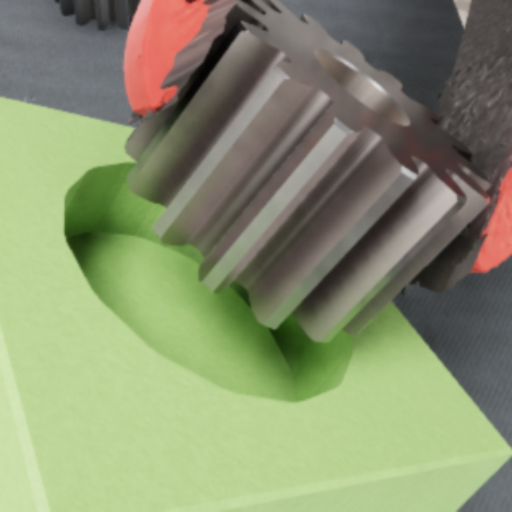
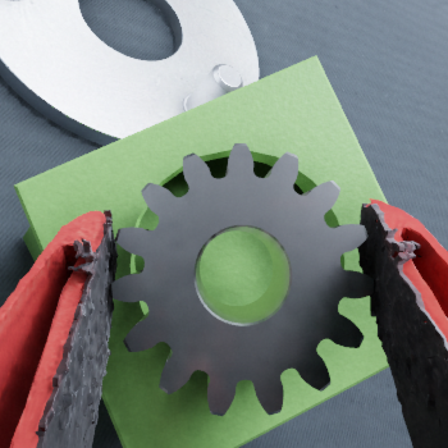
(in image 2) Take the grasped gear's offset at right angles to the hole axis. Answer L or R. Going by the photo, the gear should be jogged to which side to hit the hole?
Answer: R
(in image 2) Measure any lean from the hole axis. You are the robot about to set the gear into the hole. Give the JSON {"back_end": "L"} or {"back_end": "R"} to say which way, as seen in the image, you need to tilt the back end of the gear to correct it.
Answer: {"back_end": "R"}
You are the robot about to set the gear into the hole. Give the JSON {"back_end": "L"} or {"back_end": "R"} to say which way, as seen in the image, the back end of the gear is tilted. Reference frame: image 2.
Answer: {"back_end": "L"}
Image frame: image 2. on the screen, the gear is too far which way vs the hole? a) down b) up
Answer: a
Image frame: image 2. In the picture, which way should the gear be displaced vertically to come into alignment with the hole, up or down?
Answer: Up
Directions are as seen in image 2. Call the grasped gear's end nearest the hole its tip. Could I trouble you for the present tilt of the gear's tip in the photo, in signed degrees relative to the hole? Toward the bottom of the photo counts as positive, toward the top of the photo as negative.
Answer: +3°
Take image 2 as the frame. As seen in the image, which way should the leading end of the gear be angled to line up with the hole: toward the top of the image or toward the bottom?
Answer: top
